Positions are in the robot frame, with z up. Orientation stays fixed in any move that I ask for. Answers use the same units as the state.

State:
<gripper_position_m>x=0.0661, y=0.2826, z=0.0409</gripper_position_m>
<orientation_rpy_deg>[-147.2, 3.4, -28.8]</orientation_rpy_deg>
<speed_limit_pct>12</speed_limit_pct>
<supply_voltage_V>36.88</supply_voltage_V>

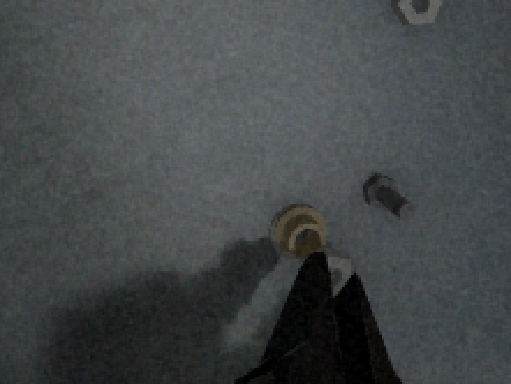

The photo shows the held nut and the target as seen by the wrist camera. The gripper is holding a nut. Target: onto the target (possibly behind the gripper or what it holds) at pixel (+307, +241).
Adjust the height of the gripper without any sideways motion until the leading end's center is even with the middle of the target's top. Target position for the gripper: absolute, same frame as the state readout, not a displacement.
x=0.0661, y=0.2826, z=0.0381
